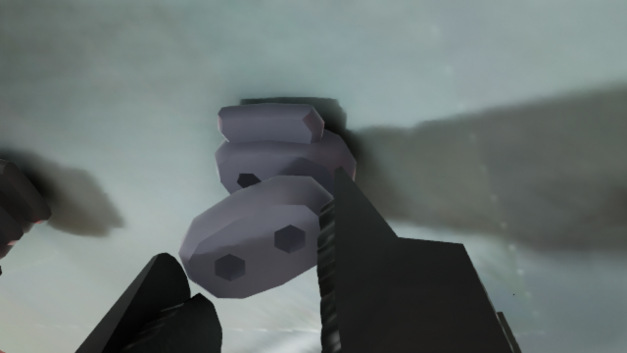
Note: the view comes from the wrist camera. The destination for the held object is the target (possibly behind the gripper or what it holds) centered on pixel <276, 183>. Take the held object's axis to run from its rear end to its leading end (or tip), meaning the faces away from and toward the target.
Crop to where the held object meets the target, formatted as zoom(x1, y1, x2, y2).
zoom(140, 73, 420, 353)
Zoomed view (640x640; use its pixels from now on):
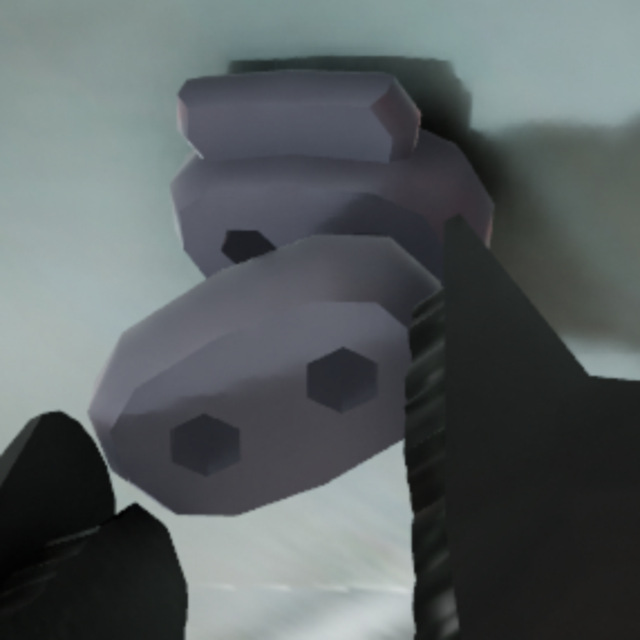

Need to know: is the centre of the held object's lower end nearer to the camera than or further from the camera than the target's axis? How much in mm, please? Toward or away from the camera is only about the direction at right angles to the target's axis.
1 mm nearer

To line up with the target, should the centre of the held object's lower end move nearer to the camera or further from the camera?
further

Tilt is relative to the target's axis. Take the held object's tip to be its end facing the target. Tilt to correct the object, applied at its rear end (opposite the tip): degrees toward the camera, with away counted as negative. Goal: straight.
-22°

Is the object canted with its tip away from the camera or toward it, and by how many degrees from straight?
Tip away from the camera, 22°

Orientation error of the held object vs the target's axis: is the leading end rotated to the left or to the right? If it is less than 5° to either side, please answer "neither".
left
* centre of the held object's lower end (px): (274, 342)
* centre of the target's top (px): (311, 253)
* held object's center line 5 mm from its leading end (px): (273, 390)
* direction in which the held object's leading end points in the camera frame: [-0.06, -0.50, 0.87]
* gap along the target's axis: 8 mm
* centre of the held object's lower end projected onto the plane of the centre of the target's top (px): (318, 248)
